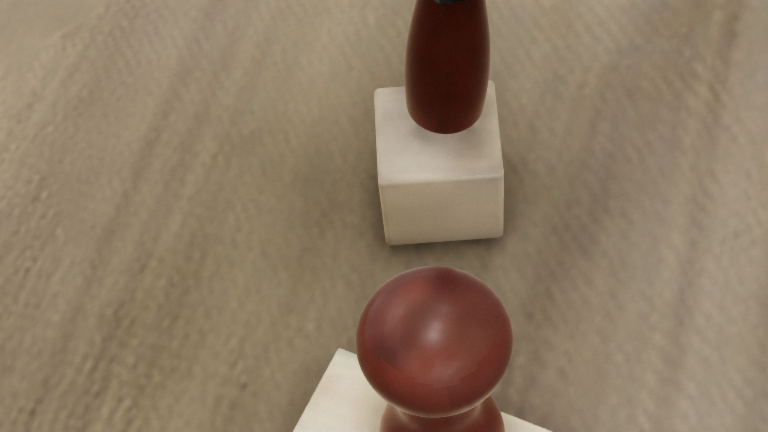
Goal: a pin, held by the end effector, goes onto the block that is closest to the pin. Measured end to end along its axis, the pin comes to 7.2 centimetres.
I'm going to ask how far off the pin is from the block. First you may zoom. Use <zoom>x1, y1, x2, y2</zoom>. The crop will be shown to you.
<zoom>330, 0, 610, 280</zoom>
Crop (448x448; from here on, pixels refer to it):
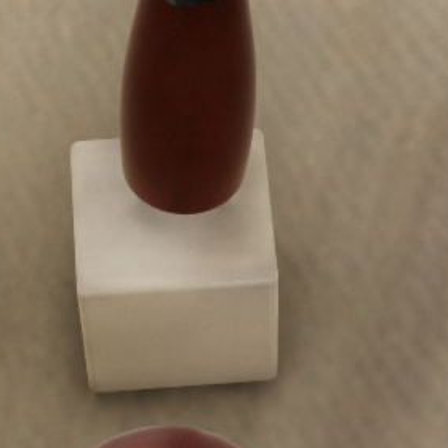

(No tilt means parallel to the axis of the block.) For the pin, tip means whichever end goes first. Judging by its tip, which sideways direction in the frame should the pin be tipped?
Right

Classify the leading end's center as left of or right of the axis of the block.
right

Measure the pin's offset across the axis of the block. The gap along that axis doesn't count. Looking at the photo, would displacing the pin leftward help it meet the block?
Yes

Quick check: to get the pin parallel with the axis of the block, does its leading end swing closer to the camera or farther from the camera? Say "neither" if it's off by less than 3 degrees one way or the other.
neither

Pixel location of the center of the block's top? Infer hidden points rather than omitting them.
(171, 205)

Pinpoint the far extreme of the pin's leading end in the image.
(180, 121)

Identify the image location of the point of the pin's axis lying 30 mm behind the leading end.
(192, 27)

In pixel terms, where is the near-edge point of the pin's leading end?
(186, 218)

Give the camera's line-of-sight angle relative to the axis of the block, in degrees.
37 degrees

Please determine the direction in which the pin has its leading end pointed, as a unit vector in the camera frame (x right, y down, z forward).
[0.00, 0.57, 0.82]

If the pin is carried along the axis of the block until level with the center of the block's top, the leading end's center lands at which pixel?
(185, 203)

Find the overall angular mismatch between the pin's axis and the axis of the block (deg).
4 degrees
